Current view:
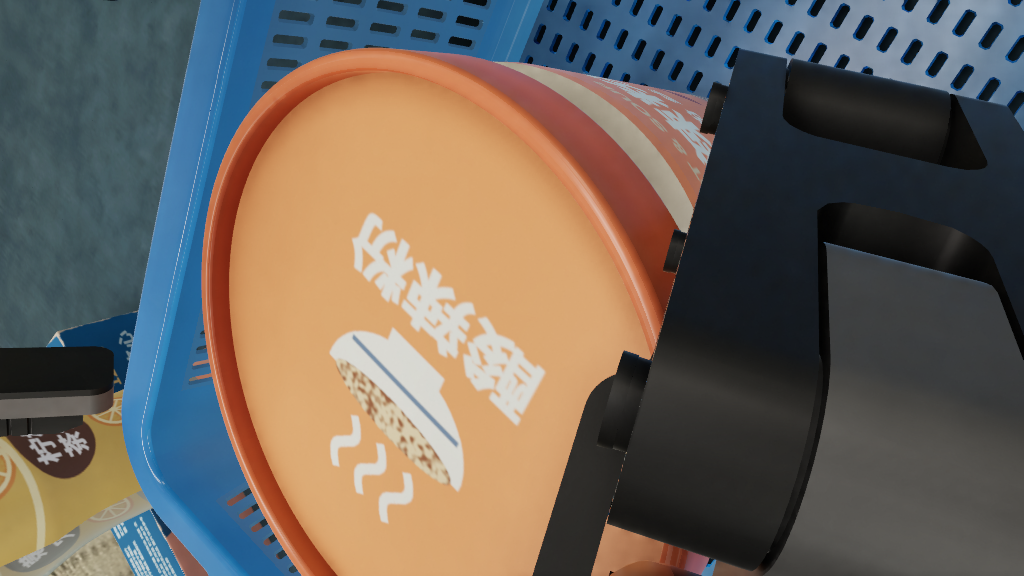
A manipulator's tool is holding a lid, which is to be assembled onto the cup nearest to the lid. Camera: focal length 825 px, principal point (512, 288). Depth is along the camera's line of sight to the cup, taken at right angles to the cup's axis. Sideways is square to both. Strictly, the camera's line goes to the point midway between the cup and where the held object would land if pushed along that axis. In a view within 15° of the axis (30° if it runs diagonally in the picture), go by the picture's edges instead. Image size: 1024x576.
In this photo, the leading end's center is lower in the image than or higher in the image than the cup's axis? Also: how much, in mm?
8.7 mm lower

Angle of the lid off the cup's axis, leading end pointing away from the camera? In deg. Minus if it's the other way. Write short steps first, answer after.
If it were straight, the lid would be seen about 43° from end-on
It's seen about 48° from end-on
Its rear end leans 48 - 43 = 5° further from the camera, so its leading end points nearer to the camera
=> -5

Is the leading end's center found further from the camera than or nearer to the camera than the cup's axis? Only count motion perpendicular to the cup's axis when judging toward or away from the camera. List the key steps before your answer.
Leading end at (448, 369), cup at (494, 304)
Gap along the axis ≈ 34.3 mm
Pushed straight on, it lands at (543, 324)
Its miss has a component of 37.3 px nearer to the camera
Scale that way ≈ 3.47 px/mm
Offset = 37.3 / 3.47 = 10.7 mm
=> Nearer

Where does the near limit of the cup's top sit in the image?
(696, 211)

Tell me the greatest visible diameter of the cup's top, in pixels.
477

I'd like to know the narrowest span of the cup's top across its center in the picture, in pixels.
377

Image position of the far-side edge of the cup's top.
(351, 370)

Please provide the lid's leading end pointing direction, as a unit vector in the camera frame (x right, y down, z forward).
[0.63, -0.22, 0.74]

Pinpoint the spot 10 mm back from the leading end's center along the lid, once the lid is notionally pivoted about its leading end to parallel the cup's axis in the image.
(414, 386)
